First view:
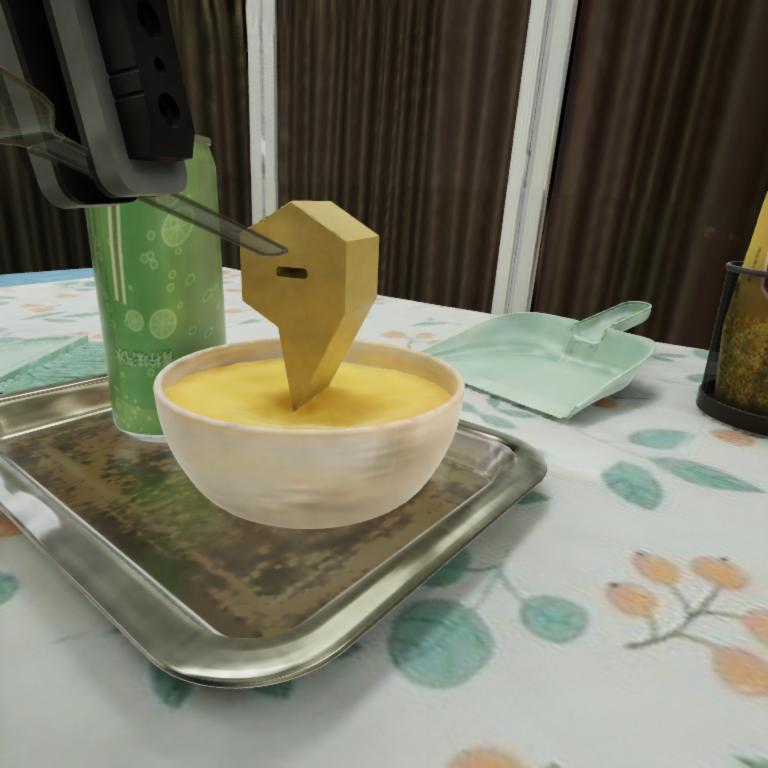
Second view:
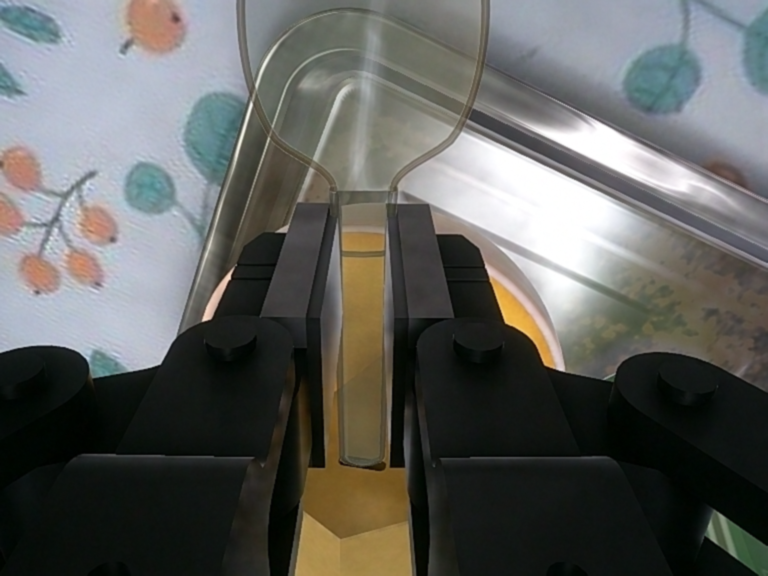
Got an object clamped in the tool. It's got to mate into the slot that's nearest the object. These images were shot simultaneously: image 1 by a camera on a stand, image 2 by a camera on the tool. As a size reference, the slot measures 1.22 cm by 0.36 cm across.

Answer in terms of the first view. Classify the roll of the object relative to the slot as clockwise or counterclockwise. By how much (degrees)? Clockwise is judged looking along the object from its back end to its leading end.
counterclockwise, 13°
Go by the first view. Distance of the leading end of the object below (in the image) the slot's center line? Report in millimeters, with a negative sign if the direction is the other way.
-6.9
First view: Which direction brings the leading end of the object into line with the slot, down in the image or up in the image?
down
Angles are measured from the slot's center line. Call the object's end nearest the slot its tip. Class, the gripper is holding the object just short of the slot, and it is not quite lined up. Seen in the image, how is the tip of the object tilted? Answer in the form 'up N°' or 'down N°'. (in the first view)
down 18°
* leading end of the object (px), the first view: [279, 254]
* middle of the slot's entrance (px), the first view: [291, 272]
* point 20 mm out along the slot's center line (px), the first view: [262, 279]
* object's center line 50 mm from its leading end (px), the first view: [178, 209]
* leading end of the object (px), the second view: [362, 464]
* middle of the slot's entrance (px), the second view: [362, 463]
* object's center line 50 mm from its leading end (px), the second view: [362, 338]
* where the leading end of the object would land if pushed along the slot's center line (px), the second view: [361, 483]
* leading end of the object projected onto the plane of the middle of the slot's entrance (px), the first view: [288, 252]
